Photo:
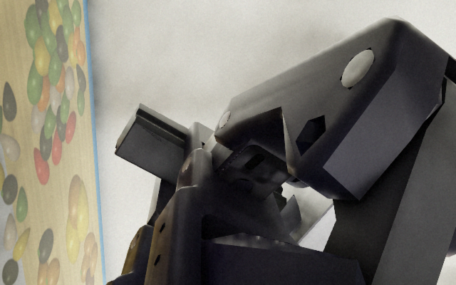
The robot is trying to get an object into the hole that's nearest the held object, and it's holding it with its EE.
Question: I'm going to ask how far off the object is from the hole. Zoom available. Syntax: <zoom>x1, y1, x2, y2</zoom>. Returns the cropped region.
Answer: <zoom>100, 65, 320, 285</zoom>
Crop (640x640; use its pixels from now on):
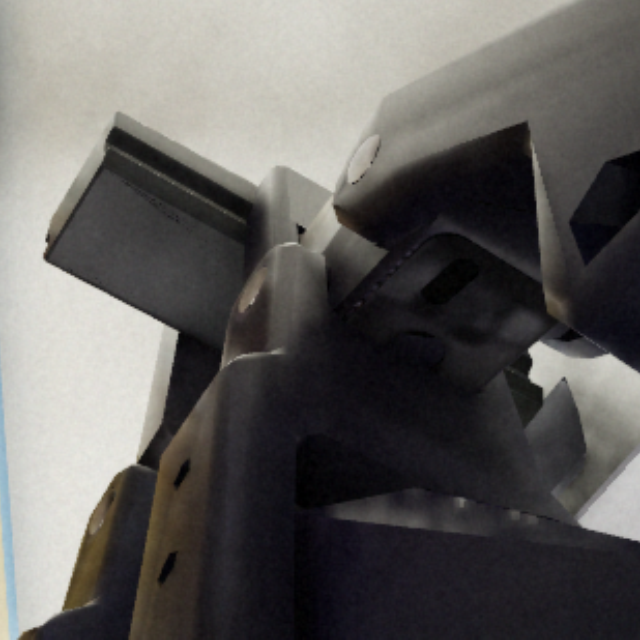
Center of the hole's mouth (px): [529, 469]
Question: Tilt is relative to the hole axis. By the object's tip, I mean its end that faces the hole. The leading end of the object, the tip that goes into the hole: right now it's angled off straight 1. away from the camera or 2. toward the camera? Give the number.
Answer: 1
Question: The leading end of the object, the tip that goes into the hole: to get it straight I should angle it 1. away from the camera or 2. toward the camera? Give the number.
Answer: 2
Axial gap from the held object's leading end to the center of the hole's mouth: 4 mm
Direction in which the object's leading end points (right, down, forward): [0.82, 0.46, 0.35]
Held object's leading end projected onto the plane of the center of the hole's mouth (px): [519, 421]
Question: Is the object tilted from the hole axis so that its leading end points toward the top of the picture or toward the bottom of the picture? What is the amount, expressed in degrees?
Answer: Up, 4°
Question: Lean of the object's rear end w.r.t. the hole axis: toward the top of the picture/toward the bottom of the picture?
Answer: Down
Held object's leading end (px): [498, 408]
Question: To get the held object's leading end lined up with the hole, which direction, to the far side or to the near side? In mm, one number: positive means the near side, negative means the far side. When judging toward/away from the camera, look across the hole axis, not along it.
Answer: 11
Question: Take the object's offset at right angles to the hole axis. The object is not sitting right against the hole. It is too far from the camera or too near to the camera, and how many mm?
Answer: Too far from the camera, by 11 mm.
